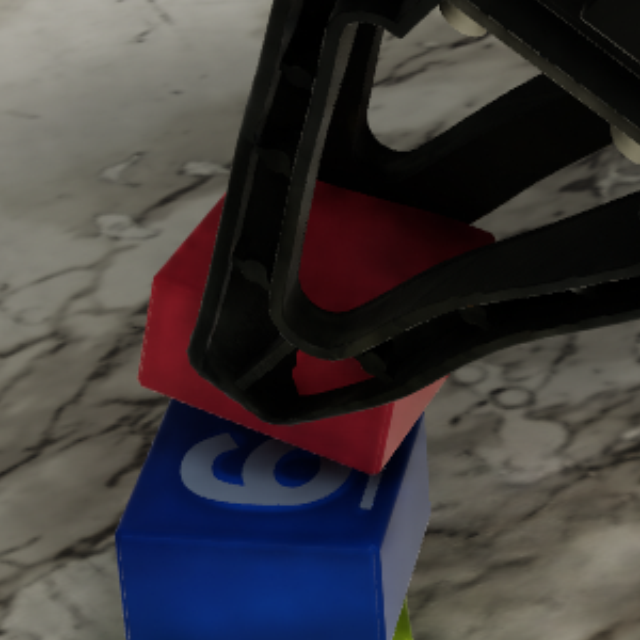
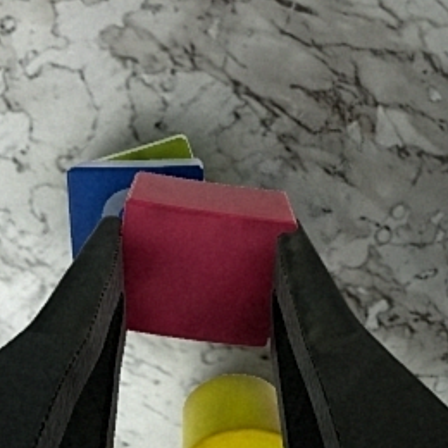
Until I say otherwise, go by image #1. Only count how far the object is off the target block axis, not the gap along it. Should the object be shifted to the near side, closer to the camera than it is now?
Yes

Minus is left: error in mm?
4.9 mm

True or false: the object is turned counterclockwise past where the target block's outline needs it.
False

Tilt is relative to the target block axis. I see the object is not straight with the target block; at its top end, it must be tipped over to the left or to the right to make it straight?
It must be tipped to the left.

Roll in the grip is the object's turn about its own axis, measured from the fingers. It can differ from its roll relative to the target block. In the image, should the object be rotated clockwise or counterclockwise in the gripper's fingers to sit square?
counterclockwise

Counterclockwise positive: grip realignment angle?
+10°

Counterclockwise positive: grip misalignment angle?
-10°

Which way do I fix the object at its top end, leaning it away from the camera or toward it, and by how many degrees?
Away from the camera, 6°

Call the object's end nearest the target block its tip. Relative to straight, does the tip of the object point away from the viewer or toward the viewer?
away
